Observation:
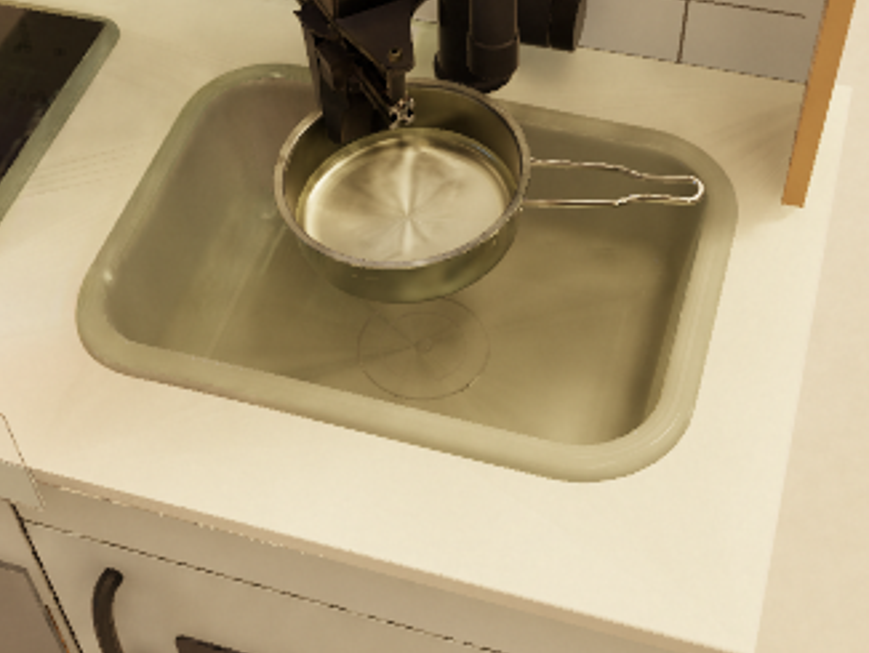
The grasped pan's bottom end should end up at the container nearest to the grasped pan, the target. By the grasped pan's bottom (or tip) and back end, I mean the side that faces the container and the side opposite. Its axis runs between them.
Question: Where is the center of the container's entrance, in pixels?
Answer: (410, 237)
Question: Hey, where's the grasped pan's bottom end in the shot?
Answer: (408, 218)
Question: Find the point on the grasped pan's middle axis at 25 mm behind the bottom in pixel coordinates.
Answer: (401, 176)
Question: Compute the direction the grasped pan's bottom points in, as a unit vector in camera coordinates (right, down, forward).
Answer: [0.13, 0.62, 0.78]
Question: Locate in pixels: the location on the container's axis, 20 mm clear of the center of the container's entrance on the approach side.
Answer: (408, 203)
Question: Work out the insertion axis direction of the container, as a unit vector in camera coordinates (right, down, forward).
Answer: [0.07, 0.65, 0.76]
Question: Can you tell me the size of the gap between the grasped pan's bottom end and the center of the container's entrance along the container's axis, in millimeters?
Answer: 9 mm
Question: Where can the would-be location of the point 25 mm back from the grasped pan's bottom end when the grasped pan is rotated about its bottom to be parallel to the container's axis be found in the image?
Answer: (405, 174)
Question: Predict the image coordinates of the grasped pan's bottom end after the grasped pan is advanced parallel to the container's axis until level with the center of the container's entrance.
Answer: (408, 233)
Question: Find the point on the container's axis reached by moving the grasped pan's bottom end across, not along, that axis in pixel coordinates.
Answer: (409, 222)
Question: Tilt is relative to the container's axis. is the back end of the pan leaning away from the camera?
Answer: no
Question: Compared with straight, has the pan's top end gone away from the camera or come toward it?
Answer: Toward
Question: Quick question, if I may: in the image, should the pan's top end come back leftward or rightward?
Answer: It should come back 4° rightward.
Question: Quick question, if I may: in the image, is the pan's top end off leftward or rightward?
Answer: It is off 4° leftward.
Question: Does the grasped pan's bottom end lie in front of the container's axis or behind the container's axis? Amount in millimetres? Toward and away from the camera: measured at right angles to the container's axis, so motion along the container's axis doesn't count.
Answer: behind, 2 mm
